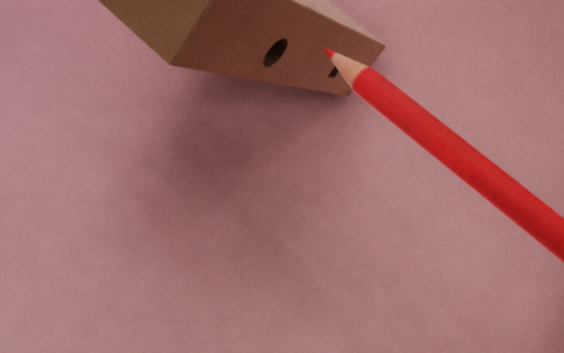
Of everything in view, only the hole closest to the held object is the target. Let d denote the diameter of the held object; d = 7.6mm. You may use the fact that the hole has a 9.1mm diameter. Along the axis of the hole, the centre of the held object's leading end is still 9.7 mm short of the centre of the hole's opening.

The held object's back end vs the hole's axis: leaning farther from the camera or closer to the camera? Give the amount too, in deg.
5° closer

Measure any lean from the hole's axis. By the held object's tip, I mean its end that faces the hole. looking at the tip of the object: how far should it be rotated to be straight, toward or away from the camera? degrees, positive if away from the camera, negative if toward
-5°

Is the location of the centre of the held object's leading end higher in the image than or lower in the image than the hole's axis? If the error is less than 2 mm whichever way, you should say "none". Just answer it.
higher

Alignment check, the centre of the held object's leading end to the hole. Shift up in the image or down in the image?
down

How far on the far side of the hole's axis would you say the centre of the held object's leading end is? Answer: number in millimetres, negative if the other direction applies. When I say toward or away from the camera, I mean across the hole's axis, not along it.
1.0

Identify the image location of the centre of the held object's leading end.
(324, 49)

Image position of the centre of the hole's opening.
(275, 52)

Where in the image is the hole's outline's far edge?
(281, 57)

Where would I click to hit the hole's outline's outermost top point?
(286, 38)

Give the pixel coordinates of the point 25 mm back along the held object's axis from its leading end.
(396, 106)

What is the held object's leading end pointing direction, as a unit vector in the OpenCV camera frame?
[-0.68, -0.64, 0.36]

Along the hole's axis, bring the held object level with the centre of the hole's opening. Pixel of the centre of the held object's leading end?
(297, 27)

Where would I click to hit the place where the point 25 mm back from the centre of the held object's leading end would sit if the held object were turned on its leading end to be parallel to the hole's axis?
(398, 108)
